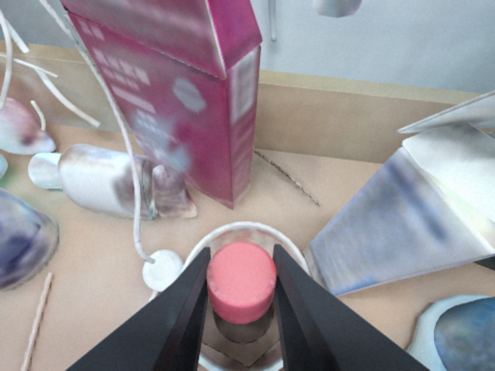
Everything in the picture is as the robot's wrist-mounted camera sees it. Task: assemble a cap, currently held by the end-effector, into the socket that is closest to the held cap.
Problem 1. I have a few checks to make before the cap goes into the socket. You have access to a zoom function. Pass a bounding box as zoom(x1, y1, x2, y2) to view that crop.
zoom(170, 180, 330, 340)
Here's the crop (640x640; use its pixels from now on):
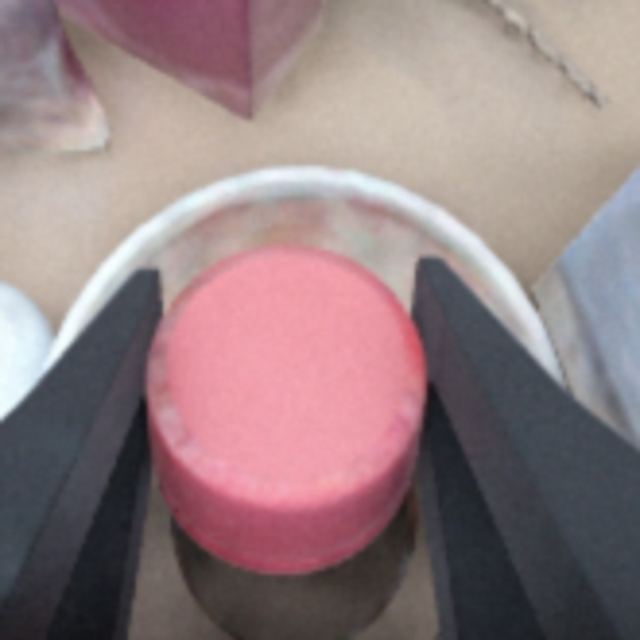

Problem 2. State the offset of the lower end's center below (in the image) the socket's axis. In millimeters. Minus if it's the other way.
-6.5

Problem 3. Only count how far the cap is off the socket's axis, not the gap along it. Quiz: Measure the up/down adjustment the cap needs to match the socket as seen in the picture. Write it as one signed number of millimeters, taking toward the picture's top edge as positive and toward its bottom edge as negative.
-6.5 mm

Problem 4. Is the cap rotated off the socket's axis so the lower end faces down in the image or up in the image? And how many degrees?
Down, 17.2°

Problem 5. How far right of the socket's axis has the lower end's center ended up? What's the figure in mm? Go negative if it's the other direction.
-1.8

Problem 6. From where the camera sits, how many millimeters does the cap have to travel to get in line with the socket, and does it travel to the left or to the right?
1.8 mm, to the right

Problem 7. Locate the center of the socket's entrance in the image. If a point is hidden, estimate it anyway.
(294, 506)

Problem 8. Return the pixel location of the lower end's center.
(284, 431)

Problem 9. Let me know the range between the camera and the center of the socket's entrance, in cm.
14.7 cm

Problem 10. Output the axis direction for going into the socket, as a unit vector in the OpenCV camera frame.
[-0.03, 0.53, 0.85]

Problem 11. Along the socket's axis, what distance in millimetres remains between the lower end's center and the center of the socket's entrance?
Unclear when looking along the axis: roughly 20 to 36 mm. A side view would settle it.

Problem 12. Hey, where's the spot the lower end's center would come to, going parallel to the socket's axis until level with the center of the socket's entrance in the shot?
(282, 455)
